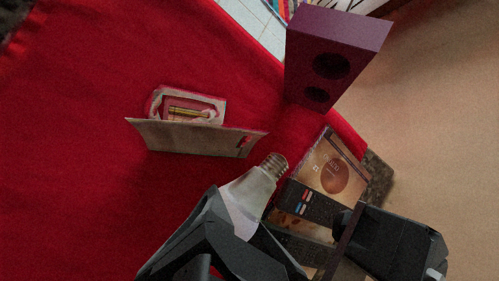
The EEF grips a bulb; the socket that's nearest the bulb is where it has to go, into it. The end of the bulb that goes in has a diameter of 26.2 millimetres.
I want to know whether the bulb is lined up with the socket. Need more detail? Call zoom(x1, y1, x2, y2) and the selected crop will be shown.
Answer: zoom(180, 70, 390, 280)
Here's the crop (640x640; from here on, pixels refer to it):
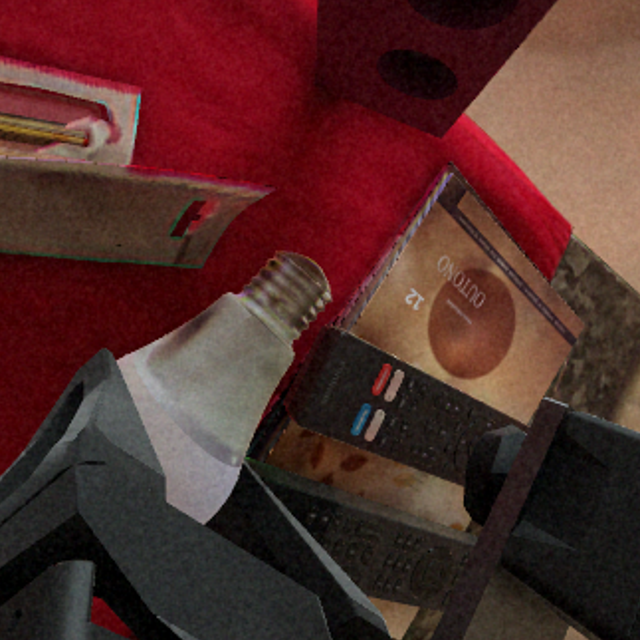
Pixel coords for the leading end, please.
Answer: (314, 263)
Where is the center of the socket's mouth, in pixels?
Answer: (415, 76)
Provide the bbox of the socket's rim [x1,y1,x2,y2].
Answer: [376, 49, 457, 99]
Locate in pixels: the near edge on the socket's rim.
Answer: (427, 54)
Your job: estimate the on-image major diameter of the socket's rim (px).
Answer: 85
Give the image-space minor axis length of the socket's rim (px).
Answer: 45
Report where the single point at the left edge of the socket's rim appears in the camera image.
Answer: (376, 60)
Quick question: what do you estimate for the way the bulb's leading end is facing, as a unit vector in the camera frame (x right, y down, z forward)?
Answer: [0.68, -0.72, 0.09]
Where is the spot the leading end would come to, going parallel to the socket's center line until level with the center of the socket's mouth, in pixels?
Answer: (415, 76)
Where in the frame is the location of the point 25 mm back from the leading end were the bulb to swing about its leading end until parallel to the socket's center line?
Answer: (280, 325)
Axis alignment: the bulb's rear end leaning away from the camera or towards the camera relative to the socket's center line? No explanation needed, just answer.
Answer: towards
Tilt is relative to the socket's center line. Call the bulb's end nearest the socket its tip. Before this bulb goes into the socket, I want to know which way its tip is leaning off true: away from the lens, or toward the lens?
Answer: Away from the lens
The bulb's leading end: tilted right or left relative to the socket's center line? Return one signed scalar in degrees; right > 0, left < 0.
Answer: 13
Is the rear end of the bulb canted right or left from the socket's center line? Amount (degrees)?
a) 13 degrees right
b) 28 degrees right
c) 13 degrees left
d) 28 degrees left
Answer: c
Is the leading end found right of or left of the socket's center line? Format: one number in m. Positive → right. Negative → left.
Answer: -0.0001
